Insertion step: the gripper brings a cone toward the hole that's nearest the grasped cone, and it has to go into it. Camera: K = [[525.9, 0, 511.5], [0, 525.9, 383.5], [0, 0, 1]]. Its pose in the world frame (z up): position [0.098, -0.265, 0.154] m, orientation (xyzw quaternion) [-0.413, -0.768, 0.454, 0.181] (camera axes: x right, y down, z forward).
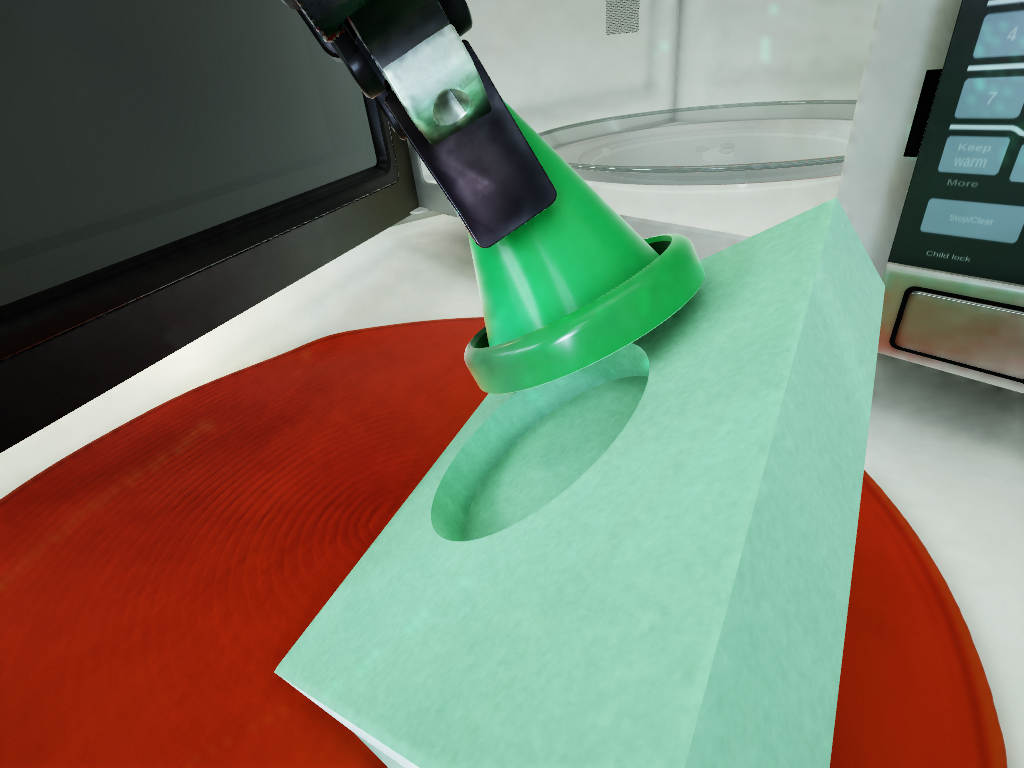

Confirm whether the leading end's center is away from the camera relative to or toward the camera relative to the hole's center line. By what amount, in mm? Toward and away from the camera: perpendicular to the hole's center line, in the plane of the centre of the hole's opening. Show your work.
Leading end at x=585, y=327, hole at x=532, y=431
Gap along the axis ≈ 9.0 mm
Pushed straight in, it lands at x=603, y=350
Its miss has a component of 17.9 px away from the camera
Scale that way ≈ 1.27 px/mm
Offset = 17.9 / 1.27 = 14.1 mm
Final answer: Away, 14.1 mm

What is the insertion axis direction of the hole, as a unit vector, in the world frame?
[-0.21, 0.52, -0.82]

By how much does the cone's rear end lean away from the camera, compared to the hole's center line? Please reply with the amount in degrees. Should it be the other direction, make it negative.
2

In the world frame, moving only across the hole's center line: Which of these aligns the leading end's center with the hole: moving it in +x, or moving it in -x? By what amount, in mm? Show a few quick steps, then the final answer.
Move right ≈ -29.8 mm, along [-0.70, 0.50, 0.50]
Move away from the camera ≈ -14.1 mm, along [-0.68, -0.69, -0.26]
x: -29.8 × -0.7 + -14.1 × -0.68 = 30.4 mm
Final answer: +x, 30.4 mm

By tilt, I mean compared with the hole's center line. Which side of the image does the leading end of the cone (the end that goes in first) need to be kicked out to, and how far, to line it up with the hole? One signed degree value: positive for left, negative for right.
-10°

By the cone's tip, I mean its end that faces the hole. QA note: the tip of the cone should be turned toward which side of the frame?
Right

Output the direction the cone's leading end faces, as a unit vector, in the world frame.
[-0.06, 0.45, -0.89]

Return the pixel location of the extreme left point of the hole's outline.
x=430, y=513

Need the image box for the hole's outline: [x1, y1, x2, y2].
[431, 342, 648, 541]

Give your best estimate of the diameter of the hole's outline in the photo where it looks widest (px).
276 px

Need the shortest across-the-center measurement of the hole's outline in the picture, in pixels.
106 px

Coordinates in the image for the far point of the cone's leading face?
x=561, y=313

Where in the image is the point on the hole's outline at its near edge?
x=560, y=493

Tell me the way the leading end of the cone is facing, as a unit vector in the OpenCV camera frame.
[0.48, 0.84, 0.26]
